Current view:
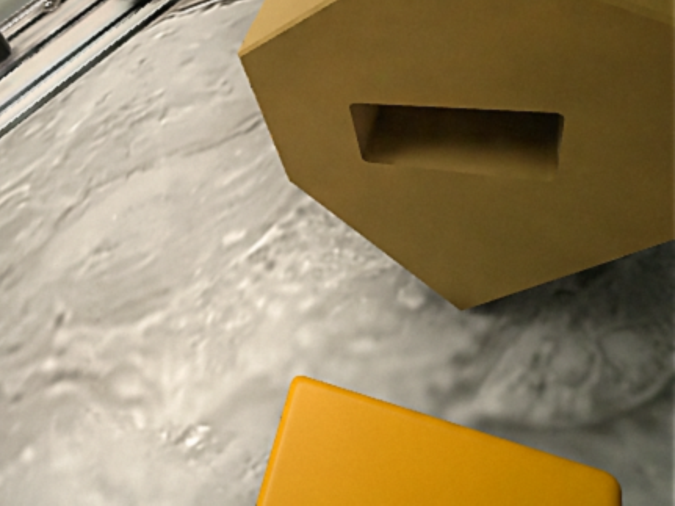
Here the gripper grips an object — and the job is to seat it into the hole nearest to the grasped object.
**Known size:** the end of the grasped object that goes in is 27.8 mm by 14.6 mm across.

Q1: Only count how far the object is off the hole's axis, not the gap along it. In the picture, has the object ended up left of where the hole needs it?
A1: No
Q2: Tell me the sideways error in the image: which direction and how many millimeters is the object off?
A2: Right, 4.6 mm
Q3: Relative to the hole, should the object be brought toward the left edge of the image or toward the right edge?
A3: It should be brought toward the left edge.
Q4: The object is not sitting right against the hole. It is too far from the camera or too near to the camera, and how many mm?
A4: Too near to the camera, by 7.5 mm.
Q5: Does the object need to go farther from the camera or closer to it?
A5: Farther from the camera, by 7.5 mm.
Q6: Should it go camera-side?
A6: No.
